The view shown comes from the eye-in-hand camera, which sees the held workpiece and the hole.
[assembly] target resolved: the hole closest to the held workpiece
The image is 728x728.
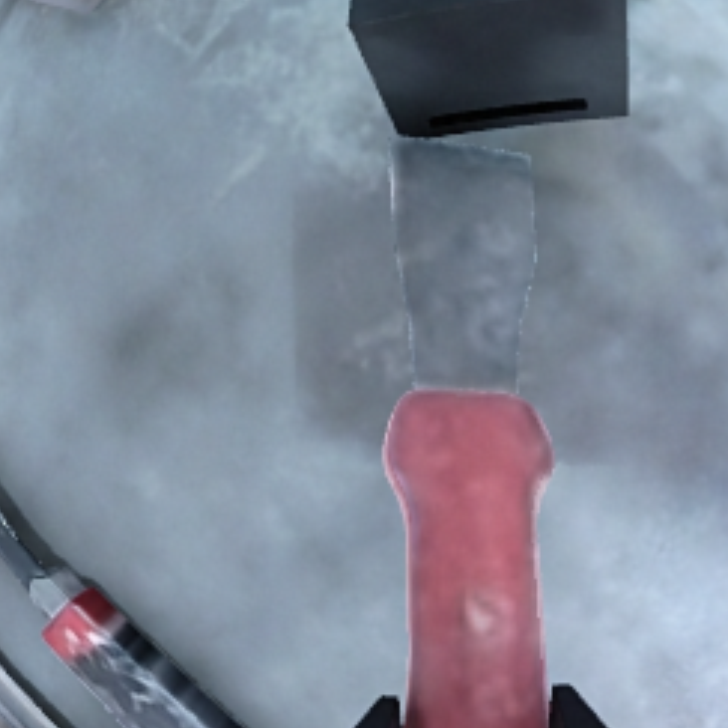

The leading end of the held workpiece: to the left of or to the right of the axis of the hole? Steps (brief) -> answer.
Leading end at [460, 143], hole at [506, 111]
Gap along the axis ≈ 3.1 mm
Pushed straight in, it lands at [460, 132]
Its miss has a component of 47.6 px to the left
Scale that way ≈ 5.03 px/mm
Offset = 47.6 / 5.03 = 9.5 mm
=> Left

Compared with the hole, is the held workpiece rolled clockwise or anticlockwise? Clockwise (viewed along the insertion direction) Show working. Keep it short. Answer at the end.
Across its leading end, its midline runs from [389, 135] to [528, 153]
Matched to the hole, that would run from [391, 155] to [532, 134]
So it's rolled about 26° clockwise
=> Clockwise

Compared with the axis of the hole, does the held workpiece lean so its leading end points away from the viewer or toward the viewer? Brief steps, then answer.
If it were straight, the held workpiece would be seen about 49° from end-on
It's seen about 52° from end-on
Its tail end leans 52 - 49 = 3° away from the viewer, so its leading end points toward the viewer
=> Toward

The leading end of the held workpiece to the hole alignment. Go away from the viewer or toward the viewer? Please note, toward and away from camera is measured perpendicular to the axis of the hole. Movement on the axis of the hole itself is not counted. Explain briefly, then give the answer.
Leading end at [460, 143], hole at [506, 111]
Gap along the axis ≈ 3.1 mm
Pushed straight in, it lands at [460, 132]
Its miss has a component of 19.3 px away from the viewer
Scale that way ≈ 3.22 px/mm
Offset = 19.3 / 3.22 = 6.0 mm
=> Toward

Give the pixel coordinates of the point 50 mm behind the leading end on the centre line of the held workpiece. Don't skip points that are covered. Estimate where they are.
[470, 372]

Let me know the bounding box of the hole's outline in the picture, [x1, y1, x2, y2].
[429, 99, 586, 126]

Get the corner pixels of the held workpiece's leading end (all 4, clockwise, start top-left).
[390, 134], [529, 152], [527, 155], [389, 137]

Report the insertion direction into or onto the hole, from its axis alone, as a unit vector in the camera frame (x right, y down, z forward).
[-0.02, -0.98, 0.19]

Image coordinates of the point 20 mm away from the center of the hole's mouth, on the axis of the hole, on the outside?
[512, 189]

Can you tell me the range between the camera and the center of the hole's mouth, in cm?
14.5 cm

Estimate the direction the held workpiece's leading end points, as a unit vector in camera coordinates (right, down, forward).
[-0.03, -0.99, 0.15]
